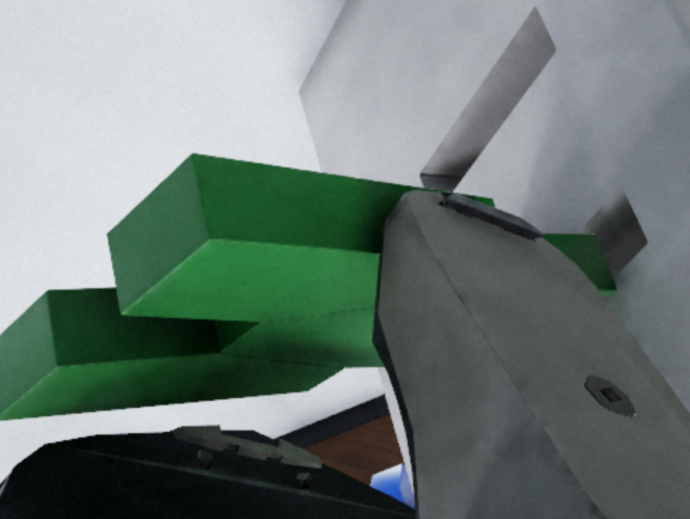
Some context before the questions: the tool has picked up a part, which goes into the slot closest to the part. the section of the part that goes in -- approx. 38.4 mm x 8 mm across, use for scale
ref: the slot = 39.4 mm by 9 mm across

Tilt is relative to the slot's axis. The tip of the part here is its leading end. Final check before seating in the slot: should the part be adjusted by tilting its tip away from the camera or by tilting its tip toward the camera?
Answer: It should be adjusted by tilting its tip 13° toward the camera.
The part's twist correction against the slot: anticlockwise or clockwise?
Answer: The twist correction is anticlockwise.
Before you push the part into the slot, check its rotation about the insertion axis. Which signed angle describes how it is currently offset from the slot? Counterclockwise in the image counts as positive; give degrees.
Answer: -9°
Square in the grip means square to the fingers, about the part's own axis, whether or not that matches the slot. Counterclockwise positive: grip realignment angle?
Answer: +9°
